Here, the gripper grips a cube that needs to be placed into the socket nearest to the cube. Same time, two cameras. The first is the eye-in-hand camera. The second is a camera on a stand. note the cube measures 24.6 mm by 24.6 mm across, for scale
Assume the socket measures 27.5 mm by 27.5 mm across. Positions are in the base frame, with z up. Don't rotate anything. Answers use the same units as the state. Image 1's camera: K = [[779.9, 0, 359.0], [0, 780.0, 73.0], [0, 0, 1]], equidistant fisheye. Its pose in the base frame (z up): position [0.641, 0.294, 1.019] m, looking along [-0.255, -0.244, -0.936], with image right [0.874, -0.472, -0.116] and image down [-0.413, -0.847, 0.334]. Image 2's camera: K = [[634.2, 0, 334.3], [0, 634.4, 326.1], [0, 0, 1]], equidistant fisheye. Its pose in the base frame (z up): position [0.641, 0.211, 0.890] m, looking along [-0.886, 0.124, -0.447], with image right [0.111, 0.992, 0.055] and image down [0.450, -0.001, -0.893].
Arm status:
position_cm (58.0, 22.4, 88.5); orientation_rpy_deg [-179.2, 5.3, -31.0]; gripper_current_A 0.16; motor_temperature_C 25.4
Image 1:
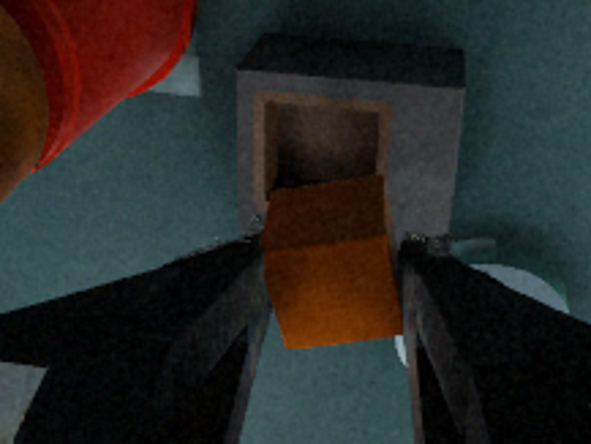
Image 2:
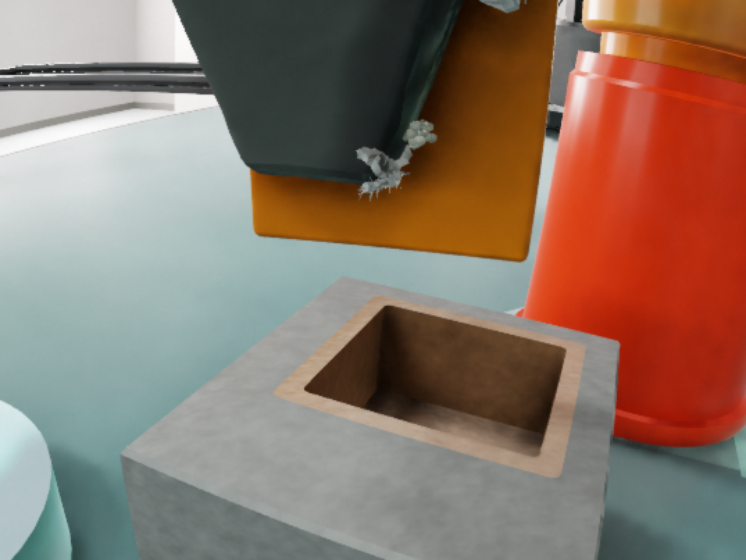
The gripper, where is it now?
(58.0, 22.4, 88.5)
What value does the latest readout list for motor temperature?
25.4 C
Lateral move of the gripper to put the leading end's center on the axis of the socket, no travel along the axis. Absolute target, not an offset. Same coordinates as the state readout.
(57.7, 23.3, 88.5)
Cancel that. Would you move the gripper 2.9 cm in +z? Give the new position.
(58.0, 22.4, 91.4)
